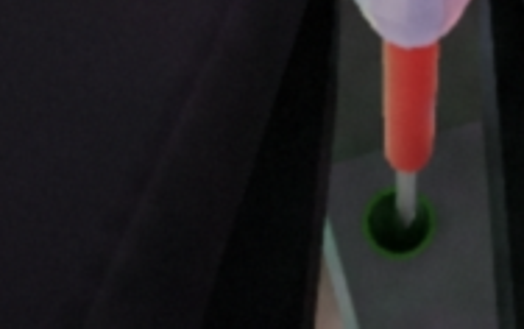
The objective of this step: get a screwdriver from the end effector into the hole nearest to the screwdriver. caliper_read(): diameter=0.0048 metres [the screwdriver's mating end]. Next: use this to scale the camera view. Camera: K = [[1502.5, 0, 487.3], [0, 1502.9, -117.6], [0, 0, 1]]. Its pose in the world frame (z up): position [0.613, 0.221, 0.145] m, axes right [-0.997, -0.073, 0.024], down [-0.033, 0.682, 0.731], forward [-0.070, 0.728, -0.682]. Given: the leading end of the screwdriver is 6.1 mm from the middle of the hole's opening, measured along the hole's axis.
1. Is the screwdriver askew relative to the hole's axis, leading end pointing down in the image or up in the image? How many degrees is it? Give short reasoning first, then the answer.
Leading end at [406, 223]
50 mm back along its center line: [411, 30]
If it were straight, that would be at [421, 74]
The difference has a component of 44.8 px up in the image
At about 11.21 px/mm, that's 44.8 / 11.21 = 4.0 mm
Its tail end leans asin(4.0 / 50) = 5° that way, so its leading end points down in the image
Final answer: 5 degrees down

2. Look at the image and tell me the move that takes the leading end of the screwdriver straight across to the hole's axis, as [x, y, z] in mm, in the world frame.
[0.8, -0.5, -1.6]

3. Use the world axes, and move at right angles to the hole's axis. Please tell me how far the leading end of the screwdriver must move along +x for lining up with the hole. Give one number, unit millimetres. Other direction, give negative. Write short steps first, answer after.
Move right ≈ -0.8 mm, along [-1.00, 0.00, 0.00]
Move down in the image ≈ -1.7 mm, along [0.00, 0.28, 0.96]
x: -0.8 × -1.0 + -1.7 × 0.0 = 0.8 mm
Final answer: 0.8

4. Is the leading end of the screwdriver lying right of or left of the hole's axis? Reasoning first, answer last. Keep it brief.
Leading end at [406, 223], hole at [399, 222]
Gap along the axis ≈ 6.1 mm
Pushed straight in, it lands at [405, 236]
Its miss has a component of 6.6 px right
Scale that way ≈ 8.56 px/mm
Offset = 6.6 / 8.56 = 0.8 mm
Final answer: right

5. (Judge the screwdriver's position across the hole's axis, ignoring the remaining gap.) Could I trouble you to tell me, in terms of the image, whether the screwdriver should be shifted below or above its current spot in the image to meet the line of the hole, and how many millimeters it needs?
Above, 1.7 mm

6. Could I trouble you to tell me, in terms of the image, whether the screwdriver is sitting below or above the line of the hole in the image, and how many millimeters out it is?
Below, 1.7 mm

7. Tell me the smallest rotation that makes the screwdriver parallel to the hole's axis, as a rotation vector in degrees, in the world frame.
[-5, 0, -1]

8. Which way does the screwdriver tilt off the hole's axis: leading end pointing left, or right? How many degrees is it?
1 degree right
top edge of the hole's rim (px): [400, 191]
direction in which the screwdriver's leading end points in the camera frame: [-0.05, 0.52, 0.85]
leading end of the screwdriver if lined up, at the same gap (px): [400, 208]
